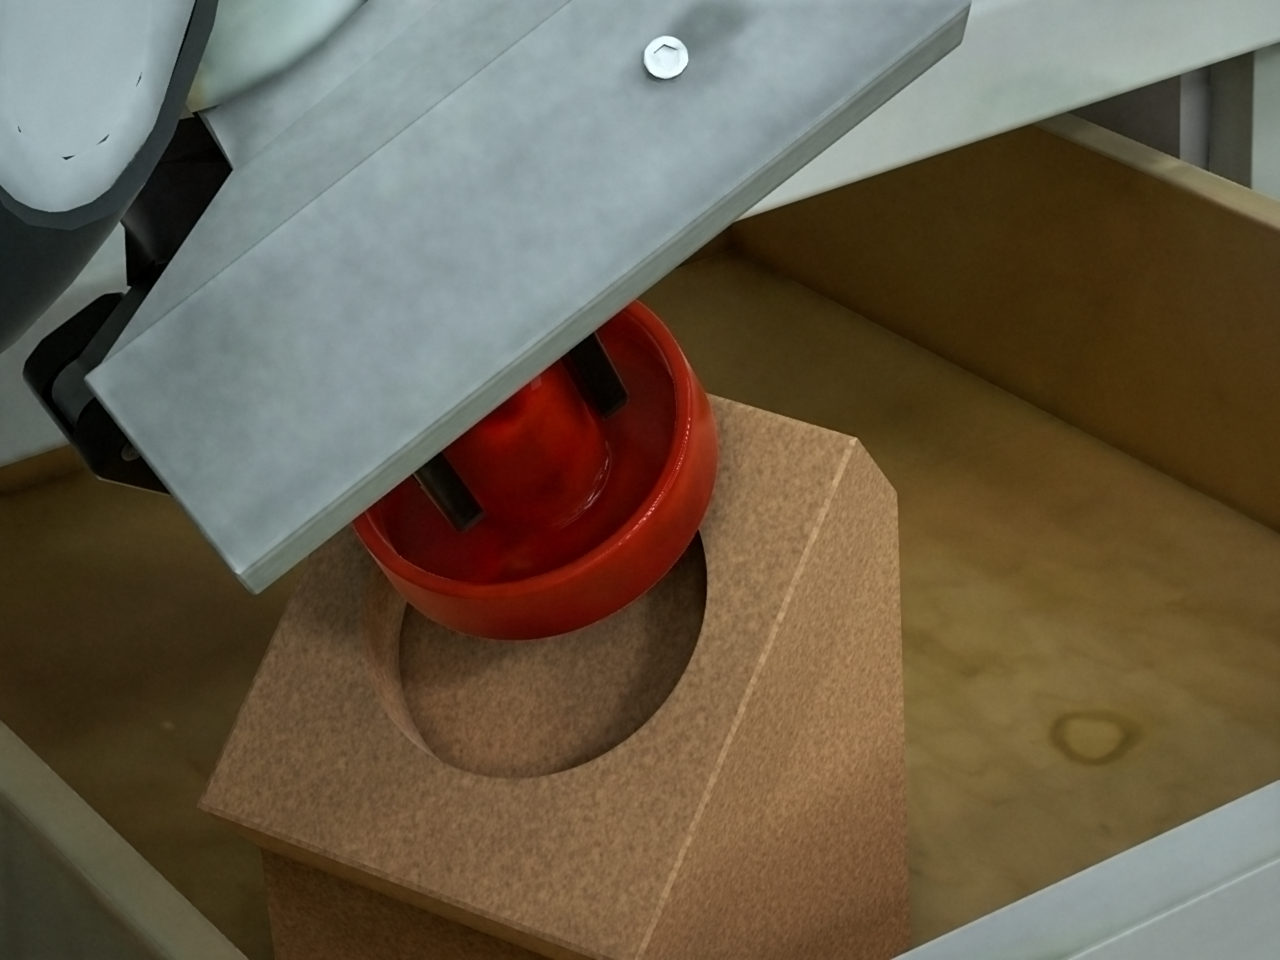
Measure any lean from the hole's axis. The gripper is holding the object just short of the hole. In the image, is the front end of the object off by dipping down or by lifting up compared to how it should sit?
down

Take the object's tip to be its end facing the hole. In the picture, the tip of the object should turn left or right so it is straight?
right

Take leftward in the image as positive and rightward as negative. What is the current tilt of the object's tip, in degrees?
2°

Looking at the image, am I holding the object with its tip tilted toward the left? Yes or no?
Yes

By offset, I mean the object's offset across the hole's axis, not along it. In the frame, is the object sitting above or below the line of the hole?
Above

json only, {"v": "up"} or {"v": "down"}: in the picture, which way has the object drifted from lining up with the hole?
{"v": "up"}

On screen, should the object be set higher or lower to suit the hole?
lower

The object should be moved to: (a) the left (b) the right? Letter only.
a

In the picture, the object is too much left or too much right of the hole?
Too much right

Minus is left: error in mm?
6.9 mm
